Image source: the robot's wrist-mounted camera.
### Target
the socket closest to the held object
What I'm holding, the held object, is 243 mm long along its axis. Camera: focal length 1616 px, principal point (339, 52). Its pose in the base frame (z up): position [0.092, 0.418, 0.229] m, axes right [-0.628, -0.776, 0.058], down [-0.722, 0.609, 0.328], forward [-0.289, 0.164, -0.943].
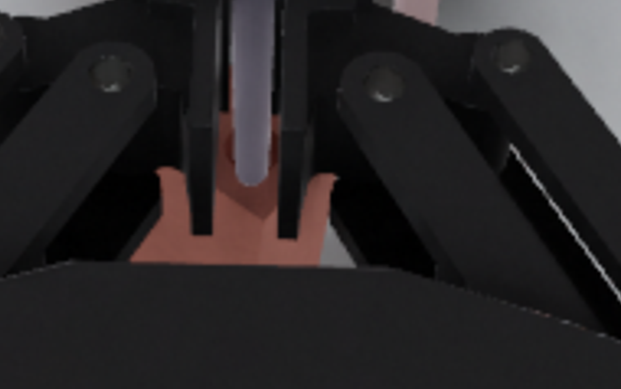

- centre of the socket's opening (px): (253, 148)
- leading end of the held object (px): (251, 176)
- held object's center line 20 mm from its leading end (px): (253, 63)
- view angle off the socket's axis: 36°
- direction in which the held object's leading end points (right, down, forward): [-0.05, 0.63, 0.78]
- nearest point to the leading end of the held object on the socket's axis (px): (254, 137)
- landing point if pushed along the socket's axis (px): (250, 187)
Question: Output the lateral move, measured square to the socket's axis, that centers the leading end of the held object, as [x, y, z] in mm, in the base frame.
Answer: [1.9, -2.1, -4.6]
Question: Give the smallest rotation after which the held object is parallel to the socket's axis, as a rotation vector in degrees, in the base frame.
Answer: [2, -1, -3]
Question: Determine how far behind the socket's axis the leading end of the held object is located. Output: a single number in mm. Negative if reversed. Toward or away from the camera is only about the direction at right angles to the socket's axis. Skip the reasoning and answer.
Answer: -5.4
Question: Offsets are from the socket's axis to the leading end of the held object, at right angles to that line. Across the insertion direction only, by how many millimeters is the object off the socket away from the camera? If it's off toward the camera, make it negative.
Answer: -5.4 mm
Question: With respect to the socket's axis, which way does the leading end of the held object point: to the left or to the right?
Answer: right
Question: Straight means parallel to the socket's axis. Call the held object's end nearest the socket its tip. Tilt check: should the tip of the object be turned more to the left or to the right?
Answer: left
